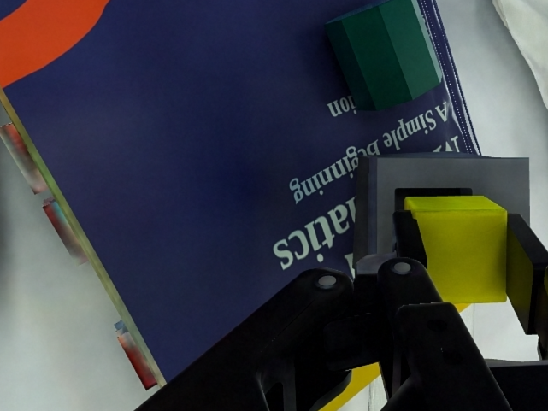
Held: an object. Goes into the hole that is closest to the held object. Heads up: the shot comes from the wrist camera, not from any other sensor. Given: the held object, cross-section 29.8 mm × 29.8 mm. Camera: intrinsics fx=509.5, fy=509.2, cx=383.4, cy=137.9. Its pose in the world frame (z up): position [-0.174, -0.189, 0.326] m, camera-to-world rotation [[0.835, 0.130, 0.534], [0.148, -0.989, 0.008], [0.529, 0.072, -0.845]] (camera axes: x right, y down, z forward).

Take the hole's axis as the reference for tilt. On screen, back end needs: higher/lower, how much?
Higher, 5°

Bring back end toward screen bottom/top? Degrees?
Toward screen top, 5°

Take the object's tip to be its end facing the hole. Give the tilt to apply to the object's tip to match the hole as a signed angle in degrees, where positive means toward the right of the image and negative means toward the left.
-4°

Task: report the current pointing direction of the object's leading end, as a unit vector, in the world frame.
[0.48, 0.04, -0.88]

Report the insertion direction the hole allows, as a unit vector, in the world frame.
[0.44, -0.06, -0.90]

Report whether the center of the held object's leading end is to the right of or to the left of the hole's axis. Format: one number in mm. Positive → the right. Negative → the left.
2

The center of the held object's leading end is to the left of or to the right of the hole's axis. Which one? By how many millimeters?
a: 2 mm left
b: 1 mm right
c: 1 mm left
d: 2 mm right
d

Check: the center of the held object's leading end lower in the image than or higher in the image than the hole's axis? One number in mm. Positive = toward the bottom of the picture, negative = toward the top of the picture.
2

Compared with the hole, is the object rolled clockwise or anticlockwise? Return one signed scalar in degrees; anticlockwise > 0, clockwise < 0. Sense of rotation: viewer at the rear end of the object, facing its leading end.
1

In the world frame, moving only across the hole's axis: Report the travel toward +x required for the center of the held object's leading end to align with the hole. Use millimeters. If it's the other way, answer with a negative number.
-2
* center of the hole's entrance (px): [433, 227]
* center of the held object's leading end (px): [444, 235]
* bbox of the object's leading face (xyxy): [404, 195, 484, 276]
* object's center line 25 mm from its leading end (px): [458, 253]
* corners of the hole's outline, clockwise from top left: [394, 188], [472, 187], [472, 267], [394, 268]
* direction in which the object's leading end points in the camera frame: [-0.05, -0.04, 1.00]
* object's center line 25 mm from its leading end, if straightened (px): [462, 246]
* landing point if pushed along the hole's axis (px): [439, 232]
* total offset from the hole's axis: 3 mm
